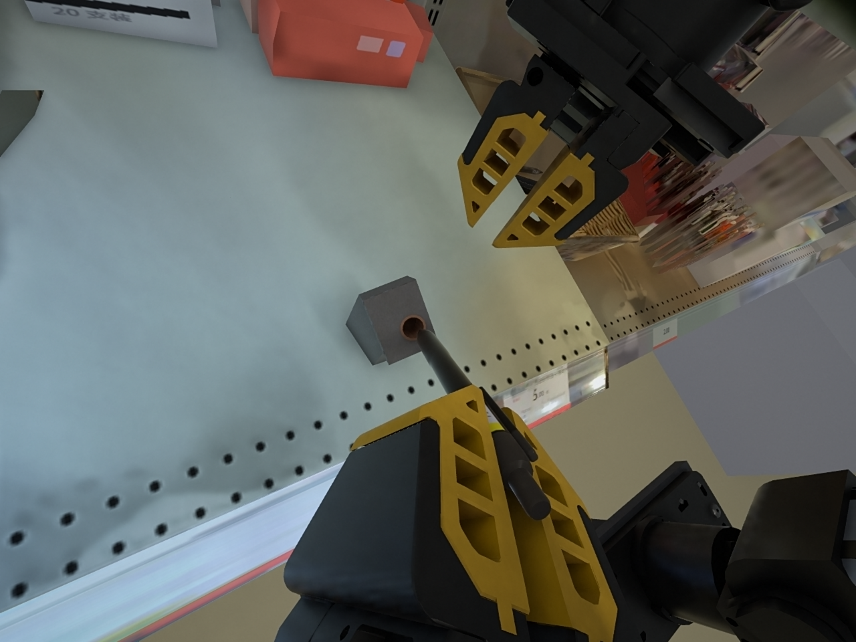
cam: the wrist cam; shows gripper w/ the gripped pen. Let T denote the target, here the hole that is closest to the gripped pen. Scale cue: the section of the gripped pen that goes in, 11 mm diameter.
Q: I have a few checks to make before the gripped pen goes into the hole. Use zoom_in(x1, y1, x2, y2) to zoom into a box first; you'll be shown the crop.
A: zoom_in(380, 290, 480, 390)
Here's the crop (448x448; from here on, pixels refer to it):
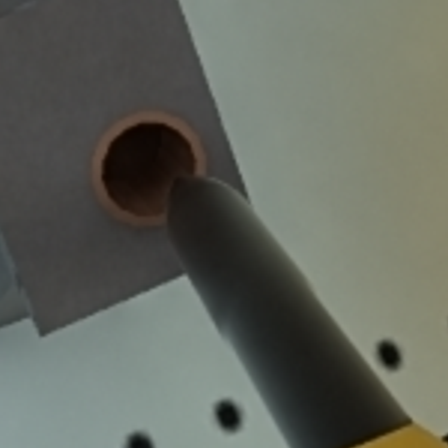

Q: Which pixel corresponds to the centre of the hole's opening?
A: (149, 169)

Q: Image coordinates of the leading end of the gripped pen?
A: (183, 186)

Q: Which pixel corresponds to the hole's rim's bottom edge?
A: (149, 216)

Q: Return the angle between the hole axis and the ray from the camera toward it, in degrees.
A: 17.9

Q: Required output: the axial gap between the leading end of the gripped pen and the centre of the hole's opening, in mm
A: 1.2

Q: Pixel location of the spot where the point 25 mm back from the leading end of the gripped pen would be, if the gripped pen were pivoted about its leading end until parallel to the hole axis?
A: (232, 233)

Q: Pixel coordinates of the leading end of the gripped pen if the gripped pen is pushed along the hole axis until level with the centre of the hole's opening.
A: (181, 184)

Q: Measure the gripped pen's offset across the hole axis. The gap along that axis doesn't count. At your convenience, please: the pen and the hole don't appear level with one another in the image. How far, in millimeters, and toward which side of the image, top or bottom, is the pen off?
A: Toward the bottom, 2.3 mm

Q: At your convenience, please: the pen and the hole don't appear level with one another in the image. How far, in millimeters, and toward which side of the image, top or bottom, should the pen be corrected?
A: Toward the top, 2.3 mm

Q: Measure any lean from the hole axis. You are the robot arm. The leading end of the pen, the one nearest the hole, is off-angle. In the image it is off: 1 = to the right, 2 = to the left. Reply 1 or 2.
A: 1

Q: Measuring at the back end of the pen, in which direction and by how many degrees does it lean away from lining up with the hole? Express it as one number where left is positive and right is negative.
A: +2.7°

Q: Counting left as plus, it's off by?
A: -4.5 mm

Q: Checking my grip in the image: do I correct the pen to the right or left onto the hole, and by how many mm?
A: Left, 4.5 mm

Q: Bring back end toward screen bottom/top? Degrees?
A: Toward screen top, 2.8°
